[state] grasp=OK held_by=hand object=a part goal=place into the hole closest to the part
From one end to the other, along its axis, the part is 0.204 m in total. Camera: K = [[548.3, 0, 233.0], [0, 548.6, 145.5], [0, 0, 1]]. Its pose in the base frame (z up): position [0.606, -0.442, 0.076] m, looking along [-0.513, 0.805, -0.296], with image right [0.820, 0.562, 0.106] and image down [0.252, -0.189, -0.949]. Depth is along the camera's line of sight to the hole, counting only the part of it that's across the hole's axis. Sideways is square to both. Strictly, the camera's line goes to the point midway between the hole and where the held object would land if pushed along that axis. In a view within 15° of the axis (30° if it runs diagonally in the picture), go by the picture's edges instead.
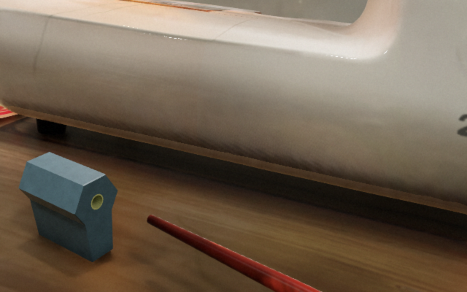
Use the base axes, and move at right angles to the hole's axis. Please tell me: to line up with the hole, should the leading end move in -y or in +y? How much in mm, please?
6.7 mm -y
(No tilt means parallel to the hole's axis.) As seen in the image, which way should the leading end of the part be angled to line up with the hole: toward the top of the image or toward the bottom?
bottom
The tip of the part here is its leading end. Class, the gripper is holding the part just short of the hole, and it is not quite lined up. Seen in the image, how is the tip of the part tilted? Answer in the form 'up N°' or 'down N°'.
up 3°
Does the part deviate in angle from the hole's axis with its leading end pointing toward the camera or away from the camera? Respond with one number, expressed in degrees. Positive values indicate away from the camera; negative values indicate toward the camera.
3
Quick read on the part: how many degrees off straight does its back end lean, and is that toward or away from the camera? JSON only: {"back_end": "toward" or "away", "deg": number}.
{"back_end": "toward", "deg": 3}
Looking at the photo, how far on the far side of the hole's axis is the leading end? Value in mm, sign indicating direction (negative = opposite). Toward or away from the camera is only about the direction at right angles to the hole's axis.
6.6
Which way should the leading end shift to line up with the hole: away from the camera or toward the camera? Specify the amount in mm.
6.6 mm toward
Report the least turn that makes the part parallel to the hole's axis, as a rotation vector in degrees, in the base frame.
[0, -1, 4]
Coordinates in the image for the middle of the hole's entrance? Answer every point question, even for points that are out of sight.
[97, 201]
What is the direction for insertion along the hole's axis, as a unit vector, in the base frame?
[-1.00, 0.00, 0.00]
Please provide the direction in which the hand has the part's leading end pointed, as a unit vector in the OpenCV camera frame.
[-0.78, -0.28, 0.56]
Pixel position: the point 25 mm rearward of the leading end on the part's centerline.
[198, 243]
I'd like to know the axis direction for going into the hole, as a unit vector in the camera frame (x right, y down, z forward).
[-0.82, -0.25, 0.51]
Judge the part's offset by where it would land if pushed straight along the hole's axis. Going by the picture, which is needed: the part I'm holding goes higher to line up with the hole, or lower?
lower
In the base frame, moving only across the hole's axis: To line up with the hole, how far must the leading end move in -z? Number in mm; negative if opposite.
-1.8
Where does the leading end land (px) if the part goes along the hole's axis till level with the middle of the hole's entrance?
[110, 201]
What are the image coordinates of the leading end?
[148, 218]
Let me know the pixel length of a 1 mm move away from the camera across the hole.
1.8
